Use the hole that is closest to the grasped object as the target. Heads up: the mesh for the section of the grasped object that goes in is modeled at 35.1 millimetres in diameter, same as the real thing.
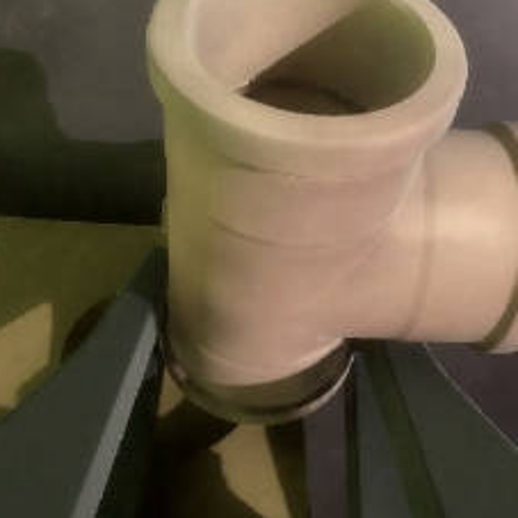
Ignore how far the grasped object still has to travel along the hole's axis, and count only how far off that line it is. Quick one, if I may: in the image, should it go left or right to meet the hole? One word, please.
left
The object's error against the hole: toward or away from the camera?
Toward
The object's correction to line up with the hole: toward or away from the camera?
Away
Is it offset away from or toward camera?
Toward
